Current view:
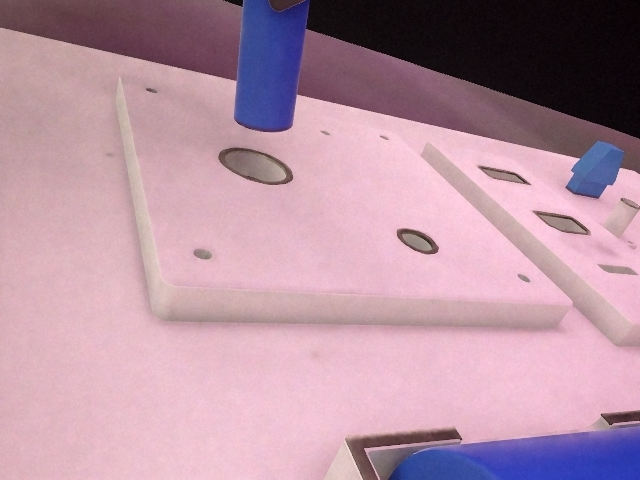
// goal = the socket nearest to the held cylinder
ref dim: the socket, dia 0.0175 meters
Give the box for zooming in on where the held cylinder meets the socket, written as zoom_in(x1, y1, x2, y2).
zoom_in(140, 0, 430, 290)
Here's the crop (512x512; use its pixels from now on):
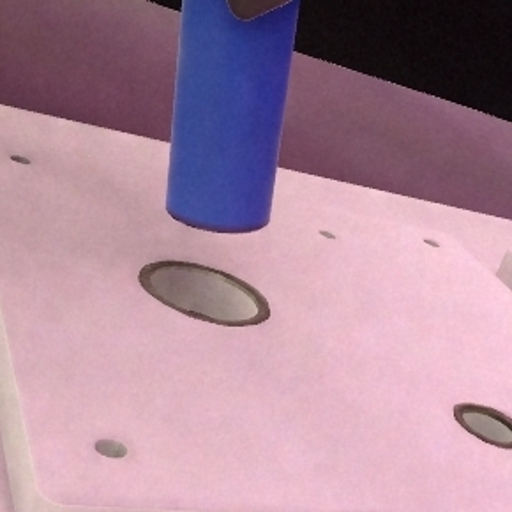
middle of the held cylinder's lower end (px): [217, 216]
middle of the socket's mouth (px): [205, 292]
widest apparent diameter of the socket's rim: 112 px
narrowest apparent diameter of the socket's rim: 43 px
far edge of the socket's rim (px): [211, 272]
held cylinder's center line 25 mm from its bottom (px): [236, 45]
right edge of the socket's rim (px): [259, 309]
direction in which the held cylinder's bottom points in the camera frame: [-0.15, 0.86, 0.49]
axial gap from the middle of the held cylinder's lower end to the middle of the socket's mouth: 12.6 mm
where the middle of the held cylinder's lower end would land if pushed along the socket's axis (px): [195, 289]
